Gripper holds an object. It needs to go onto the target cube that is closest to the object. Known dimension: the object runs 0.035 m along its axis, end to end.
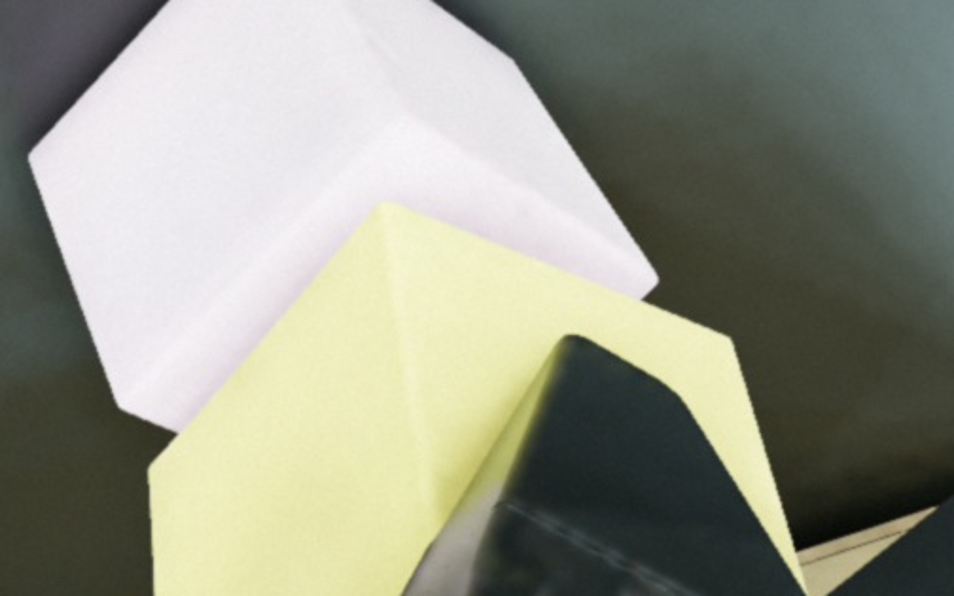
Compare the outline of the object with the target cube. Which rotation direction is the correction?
Clockwise
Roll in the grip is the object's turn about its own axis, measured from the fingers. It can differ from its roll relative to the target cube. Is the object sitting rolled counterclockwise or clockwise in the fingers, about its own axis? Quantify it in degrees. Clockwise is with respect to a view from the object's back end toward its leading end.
0°
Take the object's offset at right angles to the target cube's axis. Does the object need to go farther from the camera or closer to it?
Farther from the camera, by 1.9 mm.
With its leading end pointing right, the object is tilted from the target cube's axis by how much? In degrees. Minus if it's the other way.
13
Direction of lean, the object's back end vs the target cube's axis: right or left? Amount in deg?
Left, 13°
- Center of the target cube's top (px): (401, 344)
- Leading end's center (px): (436, 399)
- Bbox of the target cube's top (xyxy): [112, 110, 666, 535]
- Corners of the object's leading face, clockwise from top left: (381, 187), (734, 334), (481, 568), (142, 463)
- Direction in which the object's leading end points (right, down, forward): [-0.14, -0.74, 0.66]
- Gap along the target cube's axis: 8.8 mm
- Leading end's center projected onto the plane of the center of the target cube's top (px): (400, 327)
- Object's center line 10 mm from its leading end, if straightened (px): (481, 486)
